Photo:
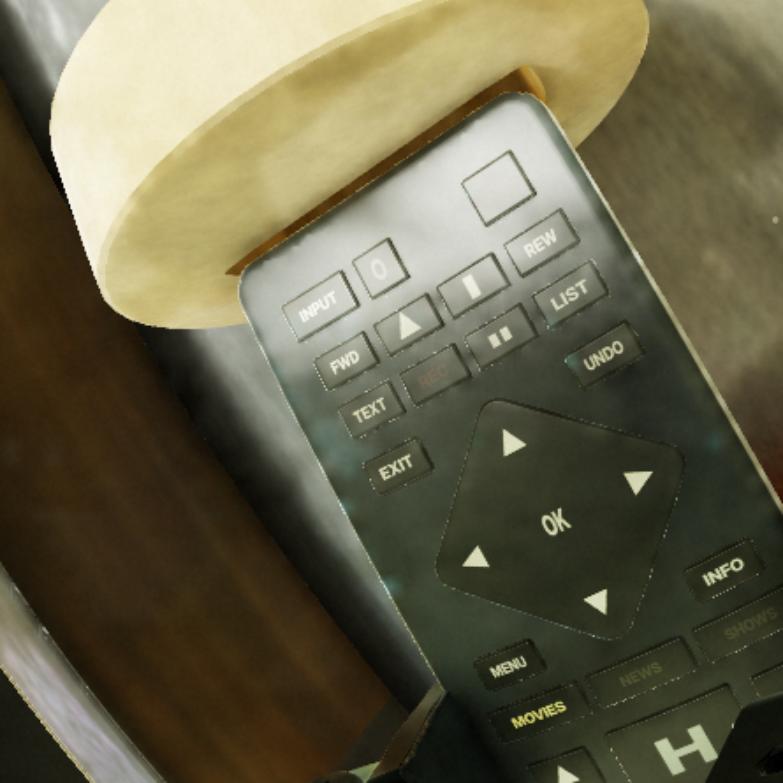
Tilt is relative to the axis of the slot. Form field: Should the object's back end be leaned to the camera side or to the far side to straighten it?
The back end should be leaned 3° to the camera side.

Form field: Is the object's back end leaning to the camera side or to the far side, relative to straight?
The back end leans 3° to the far side.

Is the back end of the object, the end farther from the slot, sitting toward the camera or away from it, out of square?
Away from it

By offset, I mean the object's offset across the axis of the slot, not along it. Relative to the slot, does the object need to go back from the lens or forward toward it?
Back from the lens, 4.6 mm.

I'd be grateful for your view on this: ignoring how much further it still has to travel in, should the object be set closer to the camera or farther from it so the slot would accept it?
farther
